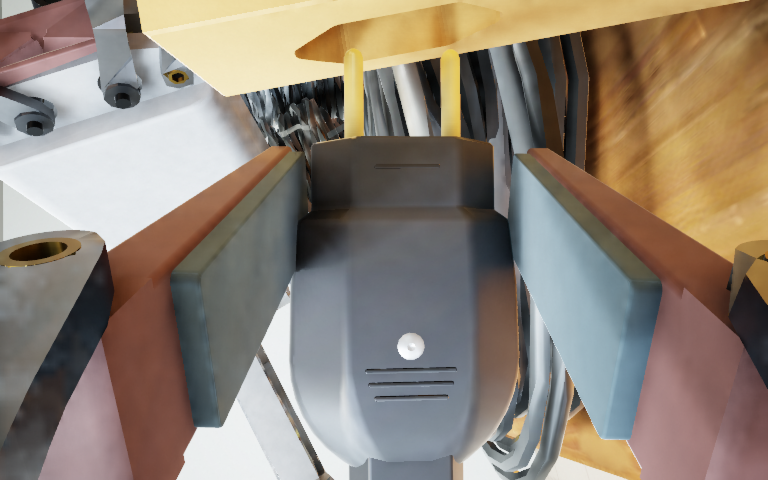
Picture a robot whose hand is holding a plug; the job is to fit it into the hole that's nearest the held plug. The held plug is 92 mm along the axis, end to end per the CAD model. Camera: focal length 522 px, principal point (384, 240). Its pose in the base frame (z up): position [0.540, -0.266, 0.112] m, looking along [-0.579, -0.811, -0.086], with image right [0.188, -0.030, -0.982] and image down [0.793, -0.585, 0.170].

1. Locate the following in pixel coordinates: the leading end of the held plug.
(401, 50)

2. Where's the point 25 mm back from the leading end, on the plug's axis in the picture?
(403, 178)

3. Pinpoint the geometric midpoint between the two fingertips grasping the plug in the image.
(407, 196)

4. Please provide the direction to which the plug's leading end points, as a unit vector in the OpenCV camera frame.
[-0.01, -1.00, 0.00]

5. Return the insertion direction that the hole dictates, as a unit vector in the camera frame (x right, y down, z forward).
[-0.17, -0.99, 0.00]

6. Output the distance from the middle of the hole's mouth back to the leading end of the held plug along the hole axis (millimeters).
3.0

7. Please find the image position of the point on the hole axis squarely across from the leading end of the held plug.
(400, 51)

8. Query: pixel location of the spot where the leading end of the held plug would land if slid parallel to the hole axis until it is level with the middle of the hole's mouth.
(399, 35)

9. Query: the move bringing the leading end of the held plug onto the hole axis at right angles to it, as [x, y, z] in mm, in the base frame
[-0.2, -0.3, 0.2]

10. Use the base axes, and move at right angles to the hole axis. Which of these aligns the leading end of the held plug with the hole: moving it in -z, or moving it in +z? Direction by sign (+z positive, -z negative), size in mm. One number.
0.2

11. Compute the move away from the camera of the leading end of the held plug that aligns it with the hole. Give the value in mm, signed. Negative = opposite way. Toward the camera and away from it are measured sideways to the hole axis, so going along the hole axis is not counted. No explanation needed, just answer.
0.4

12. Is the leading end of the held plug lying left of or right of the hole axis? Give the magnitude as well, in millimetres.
0.3 mm right

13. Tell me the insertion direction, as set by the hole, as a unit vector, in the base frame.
[-0.81, 0.58, 0.00]
